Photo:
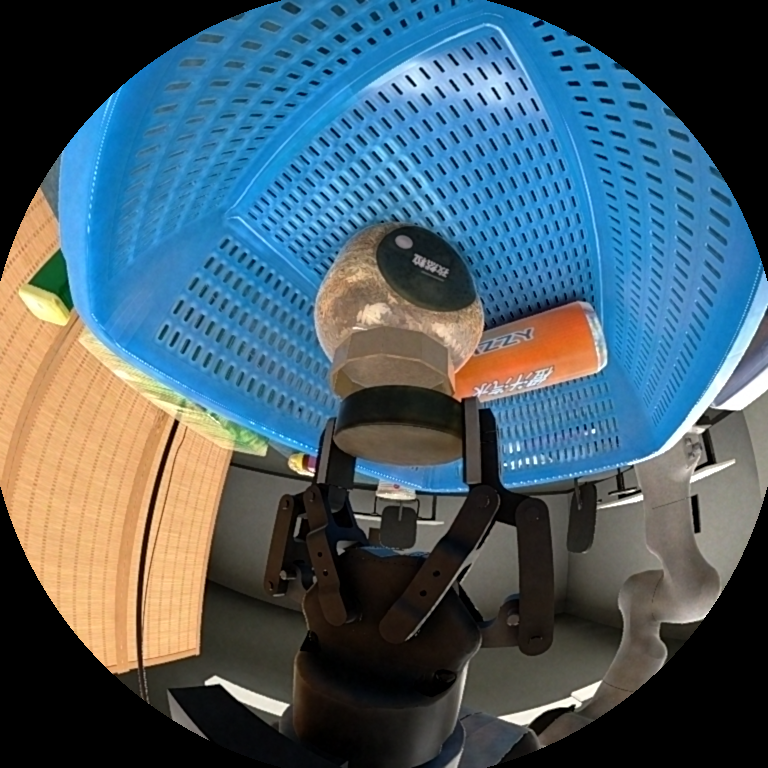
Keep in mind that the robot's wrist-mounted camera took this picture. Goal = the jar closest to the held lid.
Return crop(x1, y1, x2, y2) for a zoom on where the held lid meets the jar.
crop(250, 280, 510, 540)
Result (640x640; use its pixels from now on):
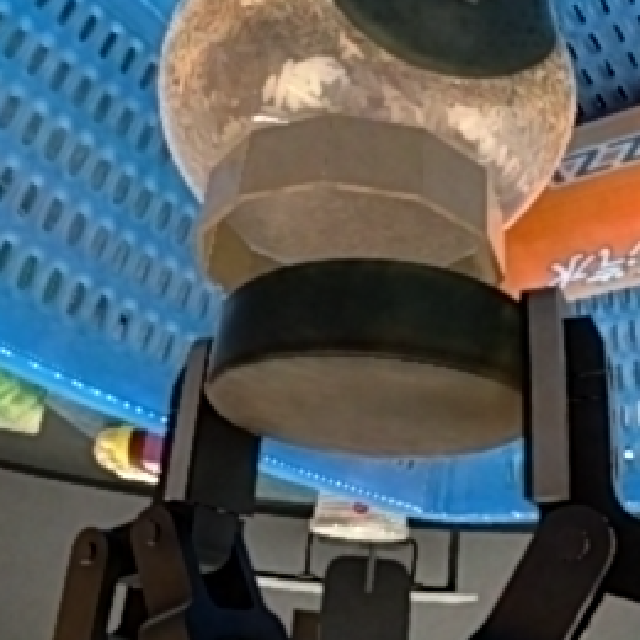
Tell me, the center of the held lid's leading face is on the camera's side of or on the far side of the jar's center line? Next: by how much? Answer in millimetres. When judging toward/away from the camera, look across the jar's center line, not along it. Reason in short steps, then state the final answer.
Leading end at [379, 338], jar at [346, 275]
Gap along the axis ≈ 5.9 mm
Pushed straight on, it lands at [381, 312]
Its miss has a component of 33.8 px away from the camera
Scale that way ≈ 2.3 px/mm
Offset = 33.8 / 2.3 = 14.7 mm
So: far side, 14.7 mm
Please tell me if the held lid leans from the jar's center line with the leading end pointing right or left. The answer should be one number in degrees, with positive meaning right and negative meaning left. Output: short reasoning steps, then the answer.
Leading end at [379, 338]
10 mm back along its center line: [375, 384]
If it were straight, that would be at [375, 384]
The difference has a component of 0.1 px left
At about 5.04 px/mm, that's 0.1 / 5.04 = 0.0 mm
Its back end leans asin(0.0 / 10) = 0° that way
So: 0
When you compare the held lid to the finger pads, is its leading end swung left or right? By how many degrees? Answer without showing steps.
0°
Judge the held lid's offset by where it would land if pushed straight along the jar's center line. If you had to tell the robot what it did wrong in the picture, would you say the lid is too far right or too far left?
I'd say it's too far right.
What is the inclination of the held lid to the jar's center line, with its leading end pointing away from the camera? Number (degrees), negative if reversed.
1
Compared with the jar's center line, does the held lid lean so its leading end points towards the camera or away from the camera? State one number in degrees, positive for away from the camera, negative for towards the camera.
1
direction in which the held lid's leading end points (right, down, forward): [0.10, -0.85, 0.51]
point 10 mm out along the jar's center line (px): [341, 323]
